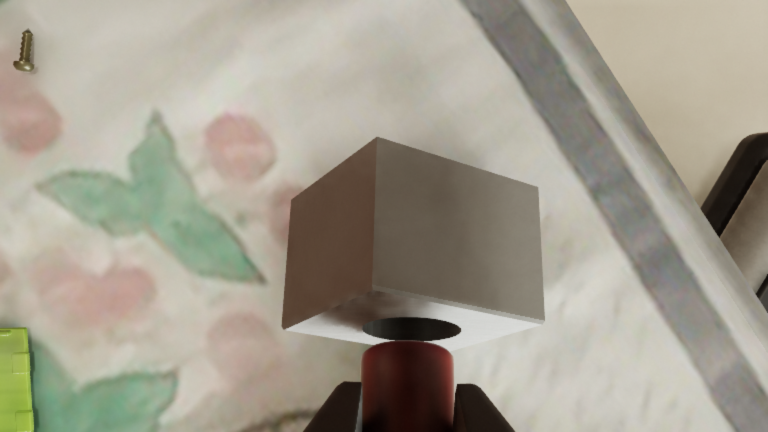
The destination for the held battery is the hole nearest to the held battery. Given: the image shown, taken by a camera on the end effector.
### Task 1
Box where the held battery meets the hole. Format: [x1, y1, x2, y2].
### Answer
[310, 252, 490, 432]
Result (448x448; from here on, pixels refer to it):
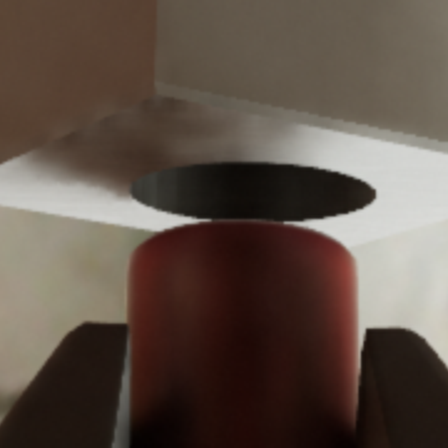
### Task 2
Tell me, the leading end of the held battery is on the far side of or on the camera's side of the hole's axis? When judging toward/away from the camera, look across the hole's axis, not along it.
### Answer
Camera's side
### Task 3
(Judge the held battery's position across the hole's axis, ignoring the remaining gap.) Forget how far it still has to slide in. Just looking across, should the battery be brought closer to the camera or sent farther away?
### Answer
farther away
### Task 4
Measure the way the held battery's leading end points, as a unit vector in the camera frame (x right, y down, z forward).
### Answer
[0.02, -0.88, 0.47]
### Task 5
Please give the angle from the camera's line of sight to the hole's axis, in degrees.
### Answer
76°
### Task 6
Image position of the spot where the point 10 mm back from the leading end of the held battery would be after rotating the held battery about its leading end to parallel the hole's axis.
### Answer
[239, 402]
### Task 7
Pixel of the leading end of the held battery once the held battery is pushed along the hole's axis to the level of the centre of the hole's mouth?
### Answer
[243, 188]
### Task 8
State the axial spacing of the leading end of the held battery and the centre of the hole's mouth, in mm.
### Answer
3.0 mm
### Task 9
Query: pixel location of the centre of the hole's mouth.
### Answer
[252, 194]
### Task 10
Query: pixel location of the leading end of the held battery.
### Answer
[242, 236]
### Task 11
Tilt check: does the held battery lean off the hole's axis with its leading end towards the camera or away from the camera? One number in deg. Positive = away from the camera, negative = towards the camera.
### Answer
6
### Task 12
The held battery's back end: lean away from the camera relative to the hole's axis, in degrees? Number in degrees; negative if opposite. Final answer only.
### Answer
-6
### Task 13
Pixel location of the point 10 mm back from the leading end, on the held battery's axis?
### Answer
[241, 398]
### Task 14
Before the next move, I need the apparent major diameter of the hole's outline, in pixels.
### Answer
247 px
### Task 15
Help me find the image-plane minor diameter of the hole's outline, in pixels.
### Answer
60 px
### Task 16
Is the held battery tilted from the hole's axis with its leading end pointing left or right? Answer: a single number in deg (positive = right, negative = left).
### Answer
0
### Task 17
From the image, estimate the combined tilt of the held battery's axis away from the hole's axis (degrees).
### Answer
6°
